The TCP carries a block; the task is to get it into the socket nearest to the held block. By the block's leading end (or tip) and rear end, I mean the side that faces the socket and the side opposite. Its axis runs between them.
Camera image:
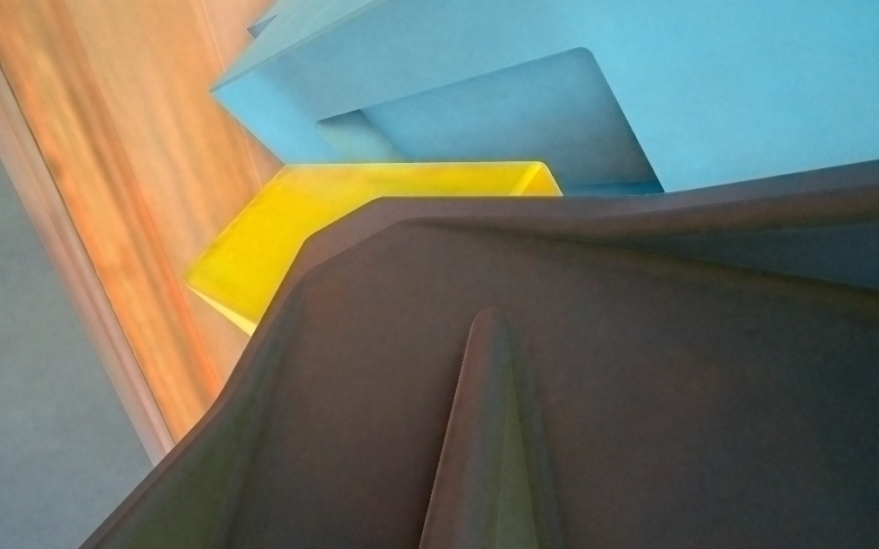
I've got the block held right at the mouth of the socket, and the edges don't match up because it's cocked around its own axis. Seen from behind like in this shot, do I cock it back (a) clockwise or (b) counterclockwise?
b
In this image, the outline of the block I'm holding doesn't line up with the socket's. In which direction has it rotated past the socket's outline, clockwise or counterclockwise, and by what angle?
Clockwise, 2.4°.
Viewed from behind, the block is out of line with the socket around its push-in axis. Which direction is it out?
Clockwise
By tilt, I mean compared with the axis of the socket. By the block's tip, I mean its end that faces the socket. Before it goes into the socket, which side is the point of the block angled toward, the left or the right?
It's angled toward the right.
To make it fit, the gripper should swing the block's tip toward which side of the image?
Left
